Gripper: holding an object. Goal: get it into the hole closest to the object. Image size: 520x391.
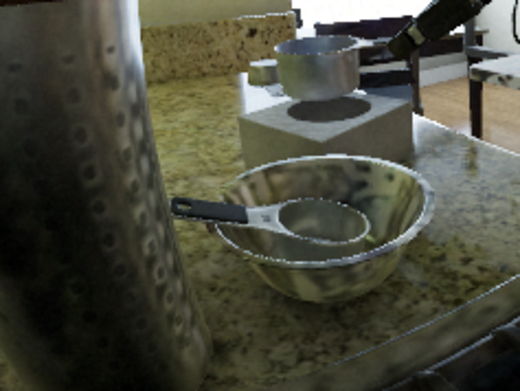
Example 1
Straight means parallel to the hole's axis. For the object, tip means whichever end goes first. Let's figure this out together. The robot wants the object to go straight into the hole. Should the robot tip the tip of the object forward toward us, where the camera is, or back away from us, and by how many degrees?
Forward toward us, 3 degrees.
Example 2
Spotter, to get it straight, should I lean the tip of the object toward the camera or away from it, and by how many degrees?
Toward the camera, 3°
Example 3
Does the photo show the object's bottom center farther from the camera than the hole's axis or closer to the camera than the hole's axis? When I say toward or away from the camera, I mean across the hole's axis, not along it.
Farther
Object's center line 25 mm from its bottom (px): (318, 64)
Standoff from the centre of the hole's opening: 0.0136 m
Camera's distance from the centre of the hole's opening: 46.1 cm
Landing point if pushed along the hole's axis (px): (322, 101)
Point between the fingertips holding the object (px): (395, 49)
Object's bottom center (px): (321, 88)
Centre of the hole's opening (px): (329, 108)
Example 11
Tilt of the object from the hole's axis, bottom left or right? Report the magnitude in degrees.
2° right
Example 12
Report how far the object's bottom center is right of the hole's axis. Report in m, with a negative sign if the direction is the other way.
-0.0063
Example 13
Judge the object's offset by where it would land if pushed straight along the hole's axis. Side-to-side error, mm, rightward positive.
-6.3 mm
